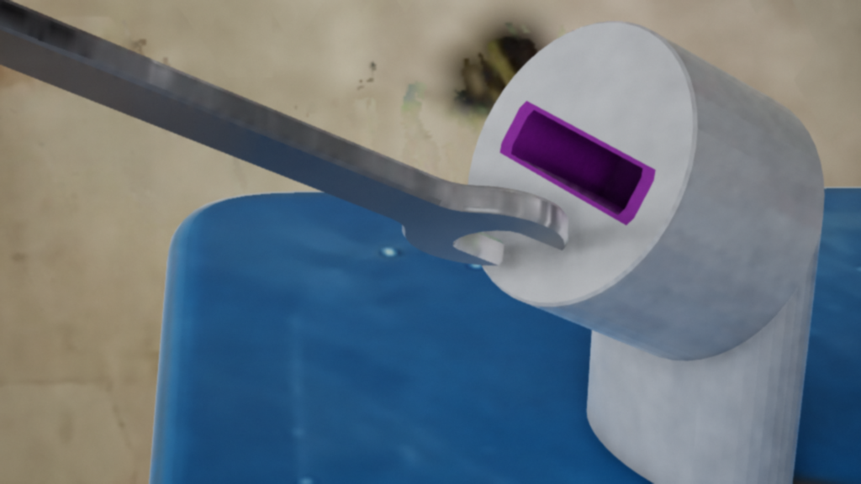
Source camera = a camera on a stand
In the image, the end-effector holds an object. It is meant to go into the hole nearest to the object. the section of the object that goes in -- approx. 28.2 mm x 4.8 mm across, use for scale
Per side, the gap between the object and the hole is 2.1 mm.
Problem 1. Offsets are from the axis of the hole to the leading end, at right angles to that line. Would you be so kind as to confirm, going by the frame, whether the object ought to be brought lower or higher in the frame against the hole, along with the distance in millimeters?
Higher, 16.5 mm
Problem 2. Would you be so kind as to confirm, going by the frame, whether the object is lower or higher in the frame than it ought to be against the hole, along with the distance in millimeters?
Lower, 16.5 mm
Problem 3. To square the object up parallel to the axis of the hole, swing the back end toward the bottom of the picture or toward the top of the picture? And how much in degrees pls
Up, 1°
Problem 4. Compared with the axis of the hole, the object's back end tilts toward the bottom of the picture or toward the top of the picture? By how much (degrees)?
Down, 1°
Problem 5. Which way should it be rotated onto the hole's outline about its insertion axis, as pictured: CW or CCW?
CW
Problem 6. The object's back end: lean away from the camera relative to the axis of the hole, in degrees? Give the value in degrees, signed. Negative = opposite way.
1
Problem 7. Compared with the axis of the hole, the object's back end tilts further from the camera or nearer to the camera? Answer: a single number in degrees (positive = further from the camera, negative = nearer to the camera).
1
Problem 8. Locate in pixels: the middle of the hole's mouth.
[574, 160]
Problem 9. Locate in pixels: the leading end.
[533, 246]
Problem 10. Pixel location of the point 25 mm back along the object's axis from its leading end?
[432, 205]
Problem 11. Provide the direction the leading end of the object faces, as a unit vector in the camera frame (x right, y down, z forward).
[0.71, 0.27, 0.65]
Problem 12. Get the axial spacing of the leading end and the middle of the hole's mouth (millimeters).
1.7 mm
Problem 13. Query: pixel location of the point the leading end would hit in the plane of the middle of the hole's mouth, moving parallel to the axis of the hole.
[540, 249]
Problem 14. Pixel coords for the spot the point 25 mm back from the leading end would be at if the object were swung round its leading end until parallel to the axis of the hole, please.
[434, 203]
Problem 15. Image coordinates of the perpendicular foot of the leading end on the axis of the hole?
[568, 157]
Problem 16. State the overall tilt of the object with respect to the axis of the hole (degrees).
2°
